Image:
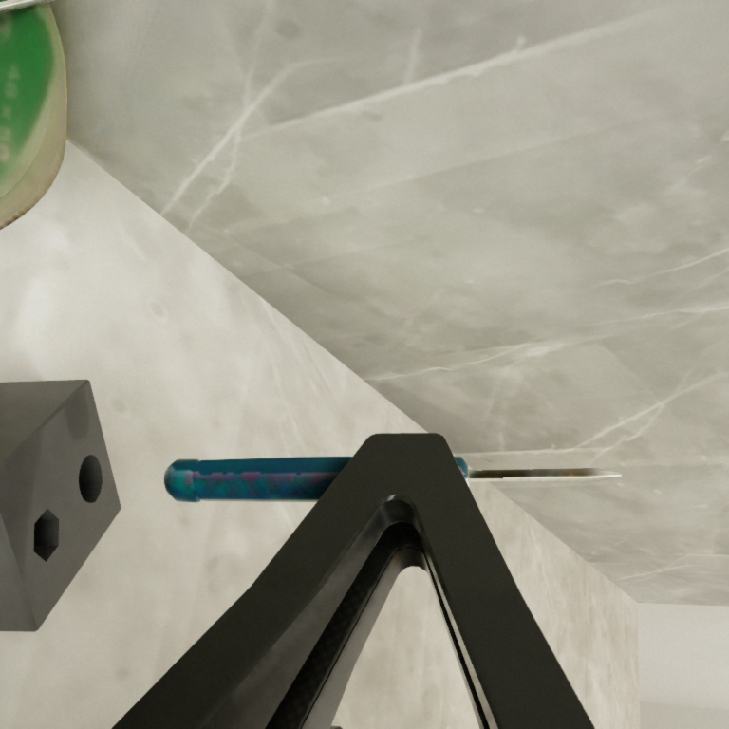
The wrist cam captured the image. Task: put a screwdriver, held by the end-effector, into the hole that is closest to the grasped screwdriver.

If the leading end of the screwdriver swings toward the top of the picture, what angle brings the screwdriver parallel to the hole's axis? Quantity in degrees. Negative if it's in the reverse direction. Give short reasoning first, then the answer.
Leading end at (168, 480)
50 mm back along its center line: (437, 476)
If it were straight, that would be at (439, 476)
The difference has a component of 0.4 px toward the bottom of the picture
At about 5.79 px/mm, that's 0.4 / 5.79 = 0.1 mm
Its tail end leans asin(0.1 / 50) = 0° that way
Answer: 0
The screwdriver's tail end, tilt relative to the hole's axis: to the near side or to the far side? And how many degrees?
Near side, 4°
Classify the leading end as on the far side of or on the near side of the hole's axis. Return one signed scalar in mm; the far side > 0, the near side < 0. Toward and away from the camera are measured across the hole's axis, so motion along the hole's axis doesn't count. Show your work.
Leading end at (168, 480), hole at (90, 479)
Gap along the axis ≈ 15.3 mm
Pushed straight in, it lands at (90, 481)
Its miss has a component of 0.4 px to the near side
Scale that way ≈ 2.56 px/mm
Offset = 0.4 / 2.56 = 0.2 mm
Answer: -0.2
